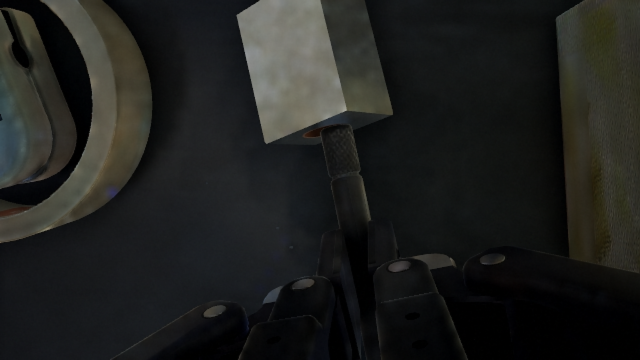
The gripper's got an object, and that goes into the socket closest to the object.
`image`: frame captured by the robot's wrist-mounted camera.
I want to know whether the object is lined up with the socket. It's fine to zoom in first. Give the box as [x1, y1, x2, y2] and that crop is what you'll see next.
[250, 80, 410, 240]
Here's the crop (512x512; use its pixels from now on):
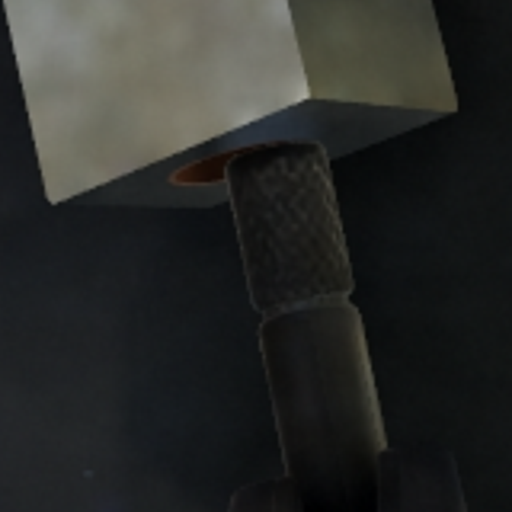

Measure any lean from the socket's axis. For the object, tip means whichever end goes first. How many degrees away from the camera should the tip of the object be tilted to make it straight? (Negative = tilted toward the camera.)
4°

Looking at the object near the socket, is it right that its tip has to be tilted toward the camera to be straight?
No

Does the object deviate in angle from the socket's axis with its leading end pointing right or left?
right

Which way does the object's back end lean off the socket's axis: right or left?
left

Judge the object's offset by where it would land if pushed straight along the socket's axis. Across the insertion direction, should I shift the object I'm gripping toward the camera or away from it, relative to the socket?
I should shift it away from the camera.

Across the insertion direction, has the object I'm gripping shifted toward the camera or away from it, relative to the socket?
It has shifted toward the camera.
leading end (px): (273, 150)
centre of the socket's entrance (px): (244, 162)
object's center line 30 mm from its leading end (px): (341, 482)
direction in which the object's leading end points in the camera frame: [-0.20, -0.98, 0.07]
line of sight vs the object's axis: 81°
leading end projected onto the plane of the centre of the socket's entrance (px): (269, 136)
